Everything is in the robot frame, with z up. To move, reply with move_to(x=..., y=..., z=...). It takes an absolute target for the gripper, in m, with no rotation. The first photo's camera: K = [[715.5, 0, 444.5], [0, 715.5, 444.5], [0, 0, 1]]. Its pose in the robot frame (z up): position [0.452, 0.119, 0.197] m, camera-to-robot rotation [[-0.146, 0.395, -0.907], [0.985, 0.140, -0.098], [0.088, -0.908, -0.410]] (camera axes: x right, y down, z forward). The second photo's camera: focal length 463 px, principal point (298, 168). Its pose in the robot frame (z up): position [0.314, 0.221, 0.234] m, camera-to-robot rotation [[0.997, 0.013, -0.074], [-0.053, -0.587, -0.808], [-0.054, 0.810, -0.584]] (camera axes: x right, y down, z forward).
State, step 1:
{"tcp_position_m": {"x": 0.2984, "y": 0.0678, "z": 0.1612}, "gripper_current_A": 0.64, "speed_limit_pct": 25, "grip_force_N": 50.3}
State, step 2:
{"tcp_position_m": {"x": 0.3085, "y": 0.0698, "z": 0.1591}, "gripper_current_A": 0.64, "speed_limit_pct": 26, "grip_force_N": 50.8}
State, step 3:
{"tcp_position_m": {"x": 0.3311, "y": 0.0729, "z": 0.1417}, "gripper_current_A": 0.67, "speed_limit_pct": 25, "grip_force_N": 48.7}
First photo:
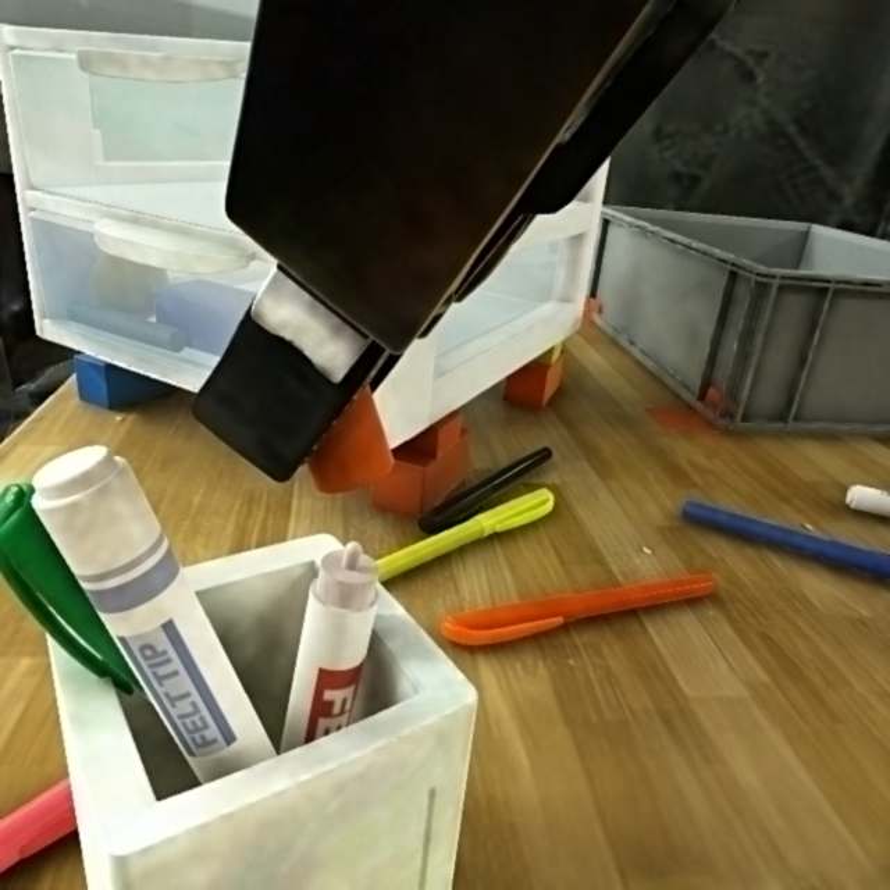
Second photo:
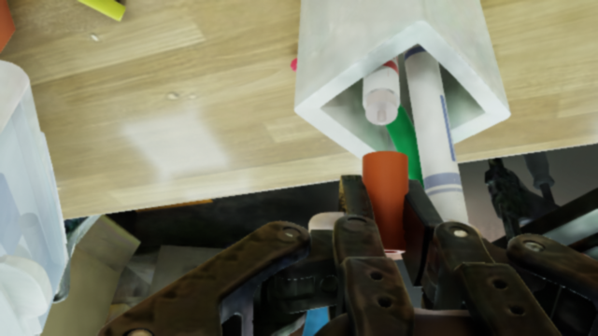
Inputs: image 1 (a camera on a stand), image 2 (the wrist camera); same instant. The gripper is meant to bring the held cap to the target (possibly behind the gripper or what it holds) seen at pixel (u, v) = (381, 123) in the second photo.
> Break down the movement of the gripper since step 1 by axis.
{"x": 0.0327, "y": 0.0051, "z": -0.0195}

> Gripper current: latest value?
0.67 A

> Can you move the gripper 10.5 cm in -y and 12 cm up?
move_to(x=0.3311, y=-0.0321, z=0.2617)

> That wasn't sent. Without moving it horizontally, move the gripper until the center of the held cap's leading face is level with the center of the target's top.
move_to(x=0.3311, y=0.0729, z=0.1259)
